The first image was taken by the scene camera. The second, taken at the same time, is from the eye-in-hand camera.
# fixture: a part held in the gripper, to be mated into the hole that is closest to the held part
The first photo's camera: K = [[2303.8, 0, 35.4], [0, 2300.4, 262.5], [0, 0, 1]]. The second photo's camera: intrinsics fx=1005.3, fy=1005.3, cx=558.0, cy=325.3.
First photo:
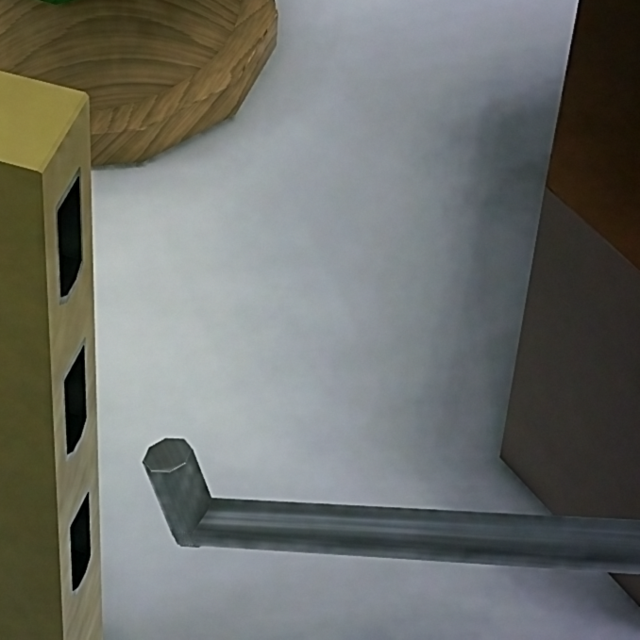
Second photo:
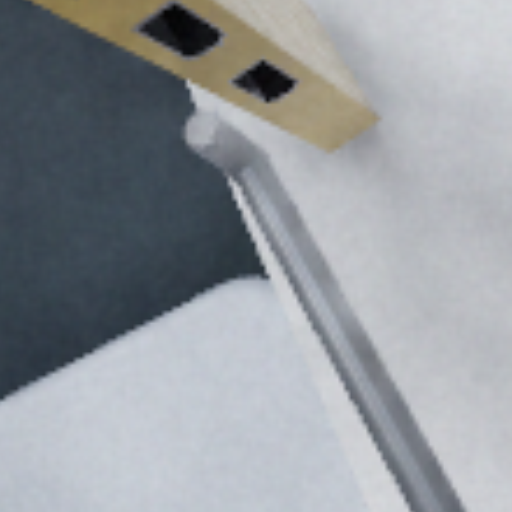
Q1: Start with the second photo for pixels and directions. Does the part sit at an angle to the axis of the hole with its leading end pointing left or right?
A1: right
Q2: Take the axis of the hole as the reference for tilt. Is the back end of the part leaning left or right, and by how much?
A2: Left, 2°
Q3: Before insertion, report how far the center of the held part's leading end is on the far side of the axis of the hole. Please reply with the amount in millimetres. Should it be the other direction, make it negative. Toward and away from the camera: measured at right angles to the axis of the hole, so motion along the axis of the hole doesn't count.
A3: +8.8
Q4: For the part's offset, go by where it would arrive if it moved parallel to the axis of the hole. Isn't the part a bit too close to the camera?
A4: No
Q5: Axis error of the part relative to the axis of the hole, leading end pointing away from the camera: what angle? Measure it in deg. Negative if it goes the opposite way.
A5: +18
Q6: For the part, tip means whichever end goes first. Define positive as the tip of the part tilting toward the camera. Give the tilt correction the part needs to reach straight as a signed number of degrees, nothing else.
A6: 18
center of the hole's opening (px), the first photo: [75, 403]
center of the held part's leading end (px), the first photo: [161, 494]
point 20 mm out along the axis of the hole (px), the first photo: [203, 441]
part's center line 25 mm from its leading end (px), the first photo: [323, 503]
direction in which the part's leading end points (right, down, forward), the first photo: [-0.88, 0.00, 0.47]
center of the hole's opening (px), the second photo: [184, 33]
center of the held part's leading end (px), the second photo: [223, 136]
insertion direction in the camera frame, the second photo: [-0.53, -0.84, 0.09]
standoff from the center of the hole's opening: 15.7 mm
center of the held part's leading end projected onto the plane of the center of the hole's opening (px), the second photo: [179, 64]
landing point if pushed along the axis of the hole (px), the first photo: [62, 464]
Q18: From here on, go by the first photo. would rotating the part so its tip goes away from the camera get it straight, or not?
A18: no
